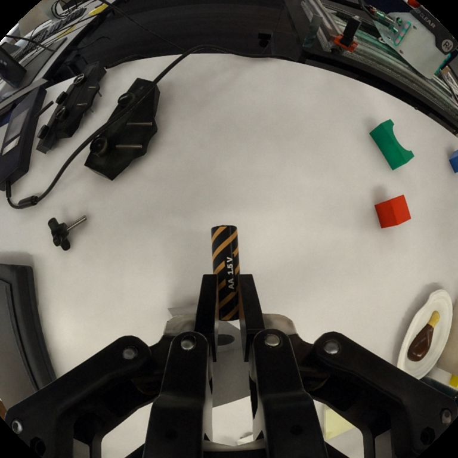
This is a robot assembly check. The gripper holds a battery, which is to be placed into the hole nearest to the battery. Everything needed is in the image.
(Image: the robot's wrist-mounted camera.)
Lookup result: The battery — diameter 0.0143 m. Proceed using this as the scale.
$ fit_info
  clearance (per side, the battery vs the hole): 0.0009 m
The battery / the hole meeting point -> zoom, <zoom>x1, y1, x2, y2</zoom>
<zoom>130, 190, 310, 370</zoom>
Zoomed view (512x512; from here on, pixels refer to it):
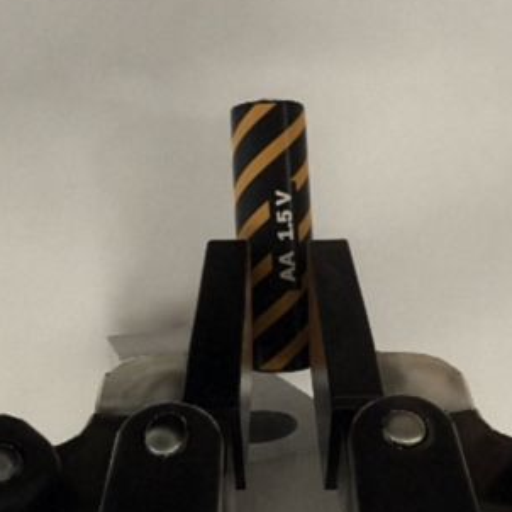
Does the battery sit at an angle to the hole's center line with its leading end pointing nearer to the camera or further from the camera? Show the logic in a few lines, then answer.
If it were straight, the battery would be seen about 72° from end-on
It's seen about 76° from end-on
Its back end leans 76 - 72 = 4° further from the camera, so its leading end points nearer to the camera
Answer: nearer
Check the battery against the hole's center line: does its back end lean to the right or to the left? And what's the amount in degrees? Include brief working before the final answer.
Leading end at [281, 364]
50 mm back along its center line: [266, 100]
If it were straight, that would be at [263, 96]
The difference has a component of 3.3 px to the right
At about 5.35 px/mm, that's 3.3 / 5.35 = 0.6 mm
Its back end leans asin(0.6 / 50) = 1° that way, so its leading end points to the left
Answer: right, 1 degree
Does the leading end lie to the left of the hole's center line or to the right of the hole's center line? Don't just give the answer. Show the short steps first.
Leading end at [281, 364], hole at [256, 425]
Gap along the axis ≈ 13.5 mm
Pushed straight in, it lands at [286, 429]
Its miss has a component of 29.7 px to the right
Scale that way ≈ 5.21 px/mm
Offset = 29.7 / 5.21 = 5.7 mm
Answer: right
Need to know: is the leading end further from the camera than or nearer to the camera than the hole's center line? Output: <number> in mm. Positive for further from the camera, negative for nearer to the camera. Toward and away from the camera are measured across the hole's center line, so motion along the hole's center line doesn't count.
-2.5
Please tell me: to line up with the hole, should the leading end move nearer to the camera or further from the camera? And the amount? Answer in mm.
further, 2.5 mm
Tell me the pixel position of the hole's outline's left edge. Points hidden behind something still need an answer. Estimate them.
[214, 427]
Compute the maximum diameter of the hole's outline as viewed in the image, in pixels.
83 px
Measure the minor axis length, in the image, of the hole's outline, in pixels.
33 px
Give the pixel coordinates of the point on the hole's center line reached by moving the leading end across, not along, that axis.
[250, 362]
